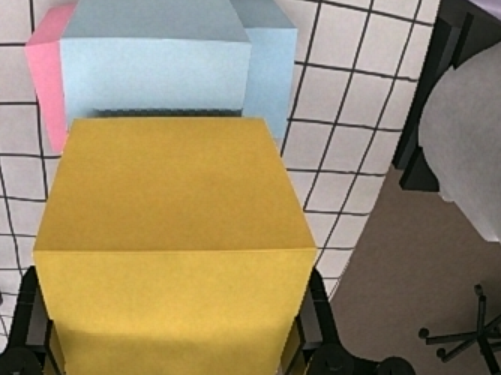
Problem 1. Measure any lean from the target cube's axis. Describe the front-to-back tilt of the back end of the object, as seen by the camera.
Leaning toward the camera
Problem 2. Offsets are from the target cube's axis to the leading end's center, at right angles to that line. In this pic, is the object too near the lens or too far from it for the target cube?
Too far
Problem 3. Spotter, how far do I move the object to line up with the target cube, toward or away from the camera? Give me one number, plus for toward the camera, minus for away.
+25.3 mm
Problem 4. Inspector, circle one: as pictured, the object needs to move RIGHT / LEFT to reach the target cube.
Left
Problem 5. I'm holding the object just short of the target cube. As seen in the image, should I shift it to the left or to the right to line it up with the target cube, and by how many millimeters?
To the left, 5.0 mm
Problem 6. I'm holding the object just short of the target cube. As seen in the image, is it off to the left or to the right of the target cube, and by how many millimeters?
To the right, 5.0 mm
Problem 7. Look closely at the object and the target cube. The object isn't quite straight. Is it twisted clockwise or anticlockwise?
anticlockwise
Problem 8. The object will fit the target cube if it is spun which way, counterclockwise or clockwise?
clockwise
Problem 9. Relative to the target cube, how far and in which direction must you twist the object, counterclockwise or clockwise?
Twist it 2° clockwise.
